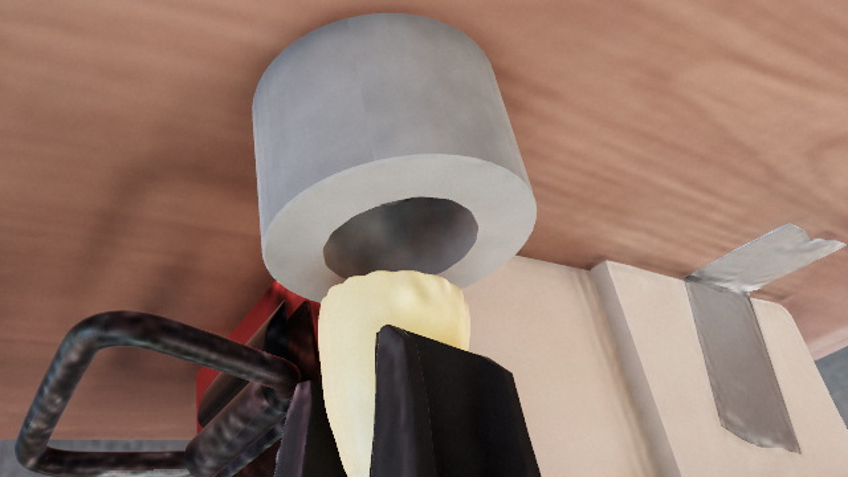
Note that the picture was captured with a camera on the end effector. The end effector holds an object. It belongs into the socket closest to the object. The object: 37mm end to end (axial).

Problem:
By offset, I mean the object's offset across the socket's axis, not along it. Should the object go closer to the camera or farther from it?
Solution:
Closer
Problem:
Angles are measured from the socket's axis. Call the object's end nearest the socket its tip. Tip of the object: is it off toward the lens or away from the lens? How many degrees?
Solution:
Away from the lens, 2°
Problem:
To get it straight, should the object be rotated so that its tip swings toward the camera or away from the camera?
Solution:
Toward the camera
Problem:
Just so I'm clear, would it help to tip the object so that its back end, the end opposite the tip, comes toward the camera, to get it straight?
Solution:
No
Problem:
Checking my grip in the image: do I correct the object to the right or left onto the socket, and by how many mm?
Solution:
Right, 4 mm
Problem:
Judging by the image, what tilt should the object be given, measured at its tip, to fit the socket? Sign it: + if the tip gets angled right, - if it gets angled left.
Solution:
-11°
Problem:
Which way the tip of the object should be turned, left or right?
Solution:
It should be turned to the left.
